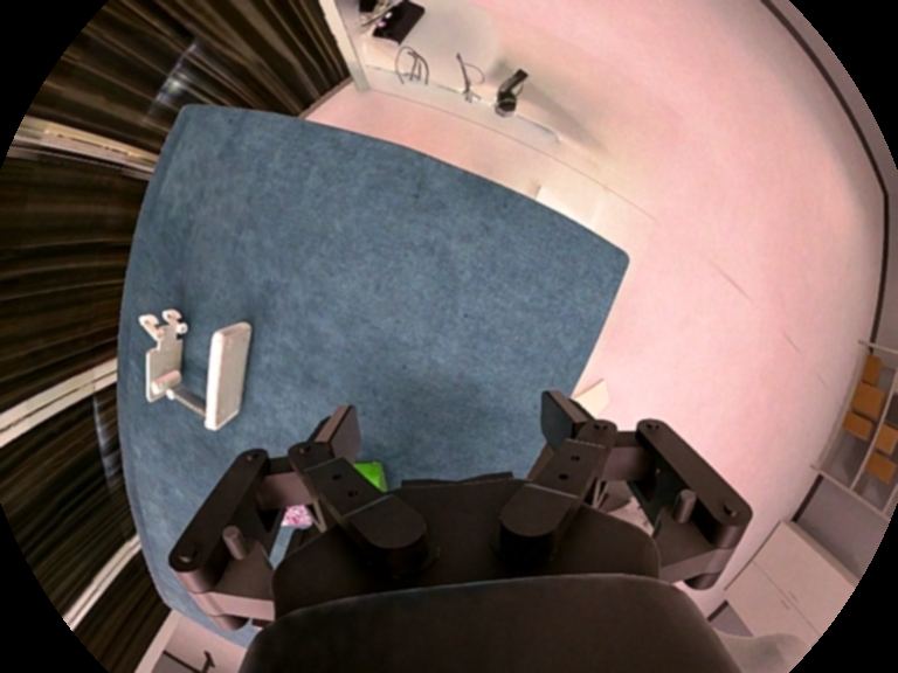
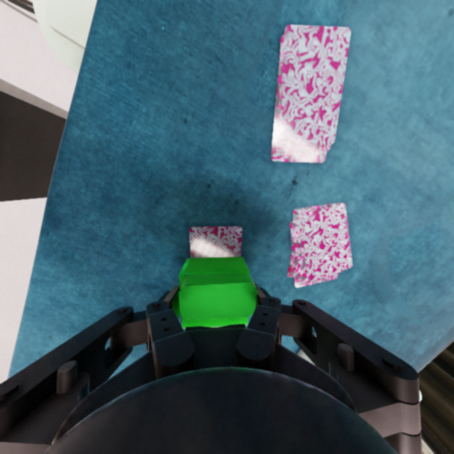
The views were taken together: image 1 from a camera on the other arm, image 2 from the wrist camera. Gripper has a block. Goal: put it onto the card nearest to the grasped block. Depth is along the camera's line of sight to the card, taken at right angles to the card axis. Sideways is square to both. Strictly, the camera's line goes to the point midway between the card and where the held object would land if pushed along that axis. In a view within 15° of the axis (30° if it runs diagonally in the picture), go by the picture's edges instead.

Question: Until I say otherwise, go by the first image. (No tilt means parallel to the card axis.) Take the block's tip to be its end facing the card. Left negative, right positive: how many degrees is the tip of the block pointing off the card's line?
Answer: -4°

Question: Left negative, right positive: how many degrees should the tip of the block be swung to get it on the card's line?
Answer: 4°

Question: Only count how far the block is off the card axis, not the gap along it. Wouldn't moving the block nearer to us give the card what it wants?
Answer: No

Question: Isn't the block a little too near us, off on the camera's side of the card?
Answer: Yes

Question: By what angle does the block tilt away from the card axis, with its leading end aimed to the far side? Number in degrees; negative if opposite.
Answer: -5

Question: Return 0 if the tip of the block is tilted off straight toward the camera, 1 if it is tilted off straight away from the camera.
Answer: 0

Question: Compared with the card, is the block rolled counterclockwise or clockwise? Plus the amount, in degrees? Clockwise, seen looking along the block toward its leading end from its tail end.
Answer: 1 deg counterclockwise

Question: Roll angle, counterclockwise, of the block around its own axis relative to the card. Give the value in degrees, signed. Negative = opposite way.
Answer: 1

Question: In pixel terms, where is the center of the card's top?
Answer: [364, 492]

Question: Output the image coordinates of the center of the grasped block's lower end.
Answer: [360, 483]

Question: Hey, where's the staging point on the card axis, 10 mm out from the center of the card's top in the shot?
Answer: [362, 497]

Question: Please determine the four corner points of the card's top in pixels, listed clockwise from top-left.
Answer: [334, 462], [381, 462], [392, 517], [349, 517]

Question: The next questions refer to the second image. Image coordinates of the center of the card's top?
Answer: [216, 263]

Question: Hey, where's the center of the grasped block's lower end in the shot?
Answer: [215, 283]

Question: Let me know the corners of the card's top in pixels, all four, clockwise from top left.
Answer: [188, 226], [242, 226], [239, 294], [192, 296]

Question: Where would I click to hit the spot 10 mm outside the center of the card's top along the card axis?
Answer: [216, 267]

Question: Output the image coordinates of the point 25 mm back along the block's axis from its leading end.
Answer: [215, 297]

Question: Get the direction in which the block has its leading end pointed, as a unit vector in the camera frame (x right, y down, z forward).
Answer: [-0.07, -0.17, 0.98]

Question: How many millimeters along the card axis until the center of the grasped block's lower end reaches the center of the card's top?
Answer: 10.0 mm

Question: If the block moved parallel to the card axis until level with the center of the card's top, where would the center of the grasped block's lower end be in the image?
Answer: [215, 278]

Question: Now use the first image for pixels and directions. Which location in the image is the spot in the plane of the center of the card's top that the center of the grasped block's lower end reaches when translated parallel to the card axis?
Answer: [361, 478]

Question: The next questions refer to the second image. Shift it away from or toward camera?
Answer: Toward

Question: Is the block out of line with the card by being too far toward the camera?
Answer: No
